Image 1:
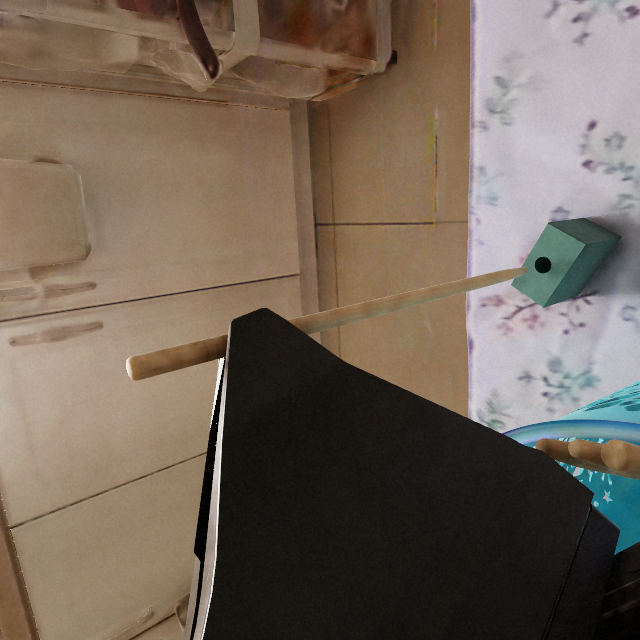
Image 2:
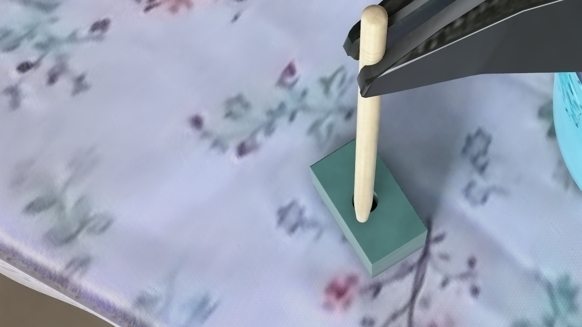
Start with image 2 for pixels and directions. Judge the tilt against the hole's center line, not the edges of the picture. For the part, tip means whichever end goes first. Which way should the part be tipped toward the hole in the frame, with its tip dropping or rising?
rising

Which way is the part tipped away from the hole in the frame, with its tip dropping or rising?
dropping

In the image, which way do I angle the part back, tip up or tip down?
Tip up

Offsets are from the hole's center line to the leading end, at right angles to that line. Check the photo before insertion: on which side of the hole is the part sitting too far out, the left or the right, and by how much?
The left, 1 mm

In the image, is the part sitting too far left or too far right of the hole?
Left

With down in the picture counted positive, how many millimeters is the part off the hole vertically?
6 mm
